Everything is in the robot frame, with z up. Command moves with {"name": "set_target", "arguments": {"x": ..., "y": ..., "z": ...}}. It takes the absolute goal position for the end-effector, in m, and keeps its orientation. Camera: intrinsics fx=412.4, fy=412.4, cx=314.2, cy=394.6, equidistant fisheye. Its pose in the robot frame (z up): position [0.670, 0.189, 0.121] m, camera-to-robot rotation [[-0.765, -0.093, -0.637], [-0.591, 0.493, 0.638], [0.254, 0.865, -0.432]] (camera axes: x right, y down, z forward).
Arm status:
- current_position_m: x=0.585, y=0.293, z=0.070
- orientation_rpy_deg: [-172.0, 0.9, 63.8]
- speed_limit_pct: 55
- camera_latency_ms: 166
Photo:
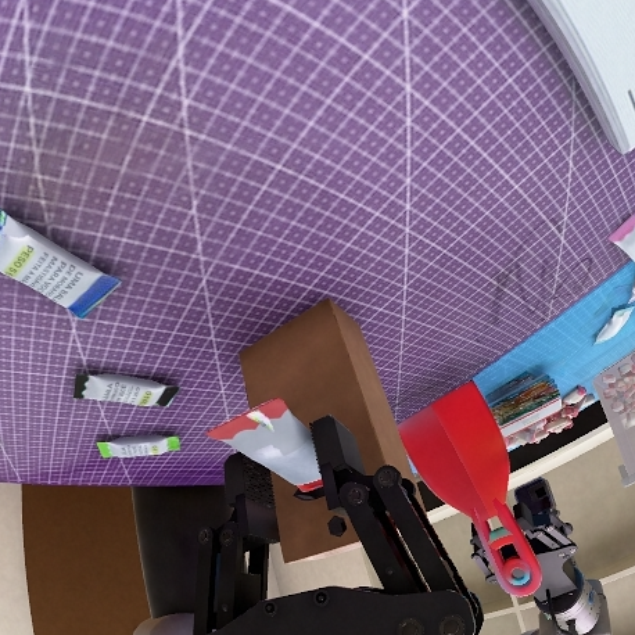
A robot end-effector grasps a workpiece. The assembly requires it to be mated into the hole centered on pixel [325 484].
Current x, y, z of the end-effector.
x=0.585, y=0.293, z=0.070
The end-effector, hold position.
{"name": "set_target", "arguments": {"x": 0.585, "y": 0.293, "z": 0.070}}
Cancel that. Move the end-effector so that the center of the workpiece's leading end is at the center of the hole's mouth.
{"name": "set_target", "arguments": {"x": 0.580, "y": 0.302, "z": 0.068}}
